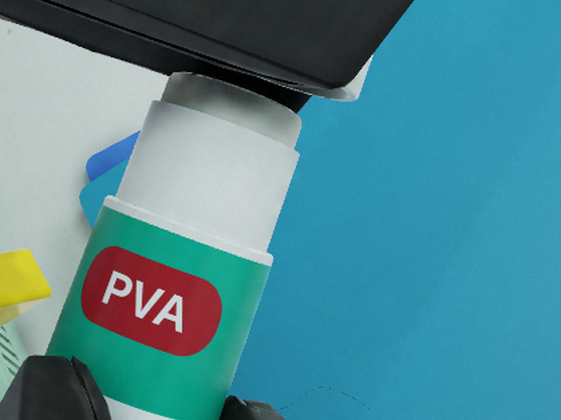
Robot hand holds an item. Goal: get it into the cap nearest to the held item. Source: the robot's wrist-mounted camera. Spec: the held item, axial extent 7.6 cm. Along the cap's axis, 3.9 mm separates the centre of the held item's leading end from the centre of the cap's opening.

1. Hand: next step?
Move the item 3 mm right and 1 mm to the near side. Then push it straight in.
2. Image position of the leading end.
[237, 94]
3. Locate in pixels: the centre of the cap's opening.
[273, 70]
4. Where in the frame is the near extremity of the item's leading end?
[239, 85]
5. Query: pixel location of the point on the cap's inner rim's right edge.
[348, 97]
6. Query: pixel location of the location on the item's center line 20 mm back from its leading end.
[174, 268]
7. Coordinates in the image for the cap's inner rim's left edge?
[198, 42]
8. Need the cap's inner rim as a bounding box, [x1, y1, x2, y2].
[198, 40, 349, 98]
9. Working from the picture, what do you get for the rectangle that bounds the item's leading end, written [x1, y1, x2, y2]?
[171, 68, 304, 119]
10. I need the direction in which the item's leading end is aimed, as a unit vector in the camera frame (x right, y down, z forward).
[0.34, -0.92, 0.19]
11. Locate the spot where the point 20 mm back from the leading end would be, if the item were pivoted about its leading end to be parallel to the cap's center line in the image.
[173, 268]
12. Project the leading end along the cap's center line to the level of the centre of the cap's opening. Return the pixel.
[249, 62]
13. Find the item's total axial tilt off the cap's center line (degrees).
0°
